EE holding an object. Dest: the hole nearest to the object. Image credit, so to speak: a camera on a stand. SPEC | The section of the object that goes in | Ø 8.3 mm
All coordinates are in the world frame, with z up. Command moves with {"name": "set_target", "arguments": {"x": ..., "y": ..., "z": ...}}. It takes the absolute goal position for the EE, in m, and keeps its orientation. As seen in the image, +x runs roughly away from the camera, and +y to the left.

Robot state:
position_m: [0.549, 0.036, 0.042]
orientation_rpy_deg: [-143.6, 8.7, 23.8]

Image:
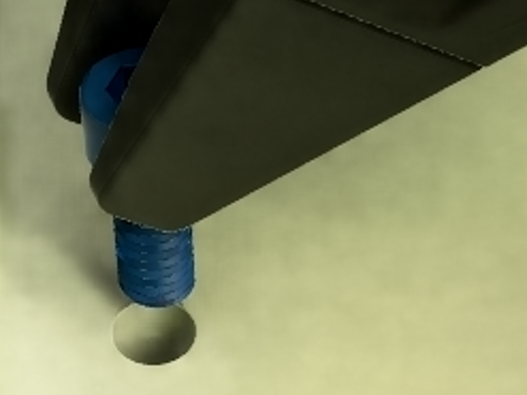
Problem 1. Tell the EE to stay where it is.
{"name": "set_target", "arguments": {"x": 0.549, "y": 0.036, "z": 0.042}}

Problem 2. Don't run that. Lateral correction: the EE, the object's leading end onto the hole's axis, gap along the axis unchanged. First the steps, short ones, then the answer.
Now at [0.549, 0.036, 0.042]
Move by [-0.004, 0.000, 0.000]
x: 0.549 - 0.004 = 0.545
y: 0.036 + 0.000 = 0.036
z: 0.042 + 0.000 = 0.042
Final answer: {"name": "set_target", "arguments": {"x": 0.545, "y": 0.036, "z": 0.042}}
